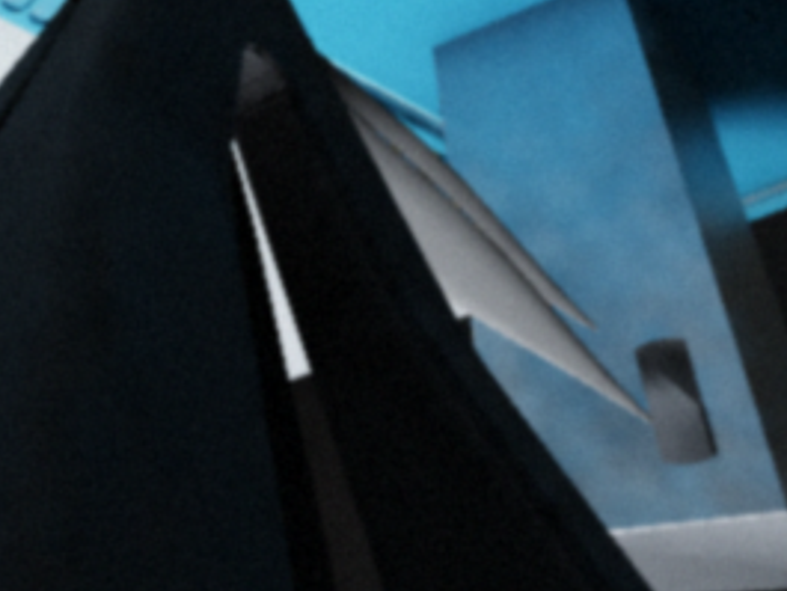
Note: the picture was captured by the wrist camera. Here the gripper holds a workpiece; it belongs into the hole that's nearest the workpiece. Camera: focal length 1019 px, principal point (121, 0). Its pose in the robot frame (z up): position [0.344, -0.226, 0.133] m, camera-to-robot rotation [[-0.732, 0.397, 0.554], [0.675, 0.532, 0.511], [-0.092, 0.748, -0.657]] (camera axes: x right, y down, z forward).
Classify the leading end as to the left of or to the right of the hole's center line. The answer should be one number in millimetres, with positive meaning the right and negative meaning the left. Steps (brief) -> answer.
Leading end at (623, 374), hole at (673, 399)
Gap along the axis ≈ 12.1 mm
Pushed straight in, it lands at (662, 405)
Its miss has a component of 13.2 px to the left
Scale that way ≈ 7.72 px/mm
Offset = 13.2 / 7.72 = 1.7 mm
Final answer: -1.7
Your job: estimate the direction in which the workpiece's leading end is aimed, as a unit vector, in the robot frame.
[0.00, 1.00, -0.01]
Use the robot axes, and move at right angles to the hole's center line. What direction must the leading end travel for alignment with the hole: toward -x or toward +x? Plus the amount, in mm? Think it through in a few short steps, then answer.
Move to the right ≈ 1.7 mm, along [-0.99, 0.00, -0.12]
Move toward the bottom of the picture ≈ -0.3 mm, along [-0.12, 0.00, 0.99]
x: 1.7 × -0.99 + -0.3 × -0.12 = -1.6 mm
Final answer: 1.6 mm -x
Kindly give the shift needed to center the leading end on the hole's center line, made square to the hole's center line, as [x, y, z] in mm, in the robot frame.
[-1.7, 0.0, -0.5]
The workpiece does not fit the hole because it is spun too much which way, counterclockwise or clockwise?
counterclockwise
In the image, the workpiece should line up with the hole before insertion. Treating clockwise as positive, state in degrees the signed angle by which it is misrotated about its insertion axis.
-18°
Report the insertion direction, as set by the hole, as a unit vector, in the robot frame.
[0.00, 1.00, 0.00]
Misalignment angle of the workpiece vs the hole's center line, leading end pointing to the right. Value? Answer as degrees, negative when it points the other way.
0
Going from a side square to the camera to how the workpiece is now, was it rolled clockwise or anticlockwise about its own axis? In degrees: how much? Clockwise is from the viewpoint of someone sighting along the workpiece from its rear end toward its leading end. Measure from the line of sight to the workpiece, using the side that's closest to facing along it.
21 degrees clockwise
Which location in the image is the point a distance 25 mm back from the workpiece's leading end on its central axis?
(532, 301)
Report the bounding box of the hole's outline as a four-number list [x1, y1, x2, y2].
[636, 338, 715, 464]
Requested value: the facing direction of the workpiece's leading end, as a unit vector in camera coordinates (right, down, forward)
[0.68, 0.53, 0.52]
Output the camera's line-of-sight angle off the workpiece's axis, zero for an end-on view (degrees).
27
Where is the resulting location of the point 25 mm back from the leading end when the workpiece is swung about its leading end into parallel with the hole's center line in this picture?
(532, 299)
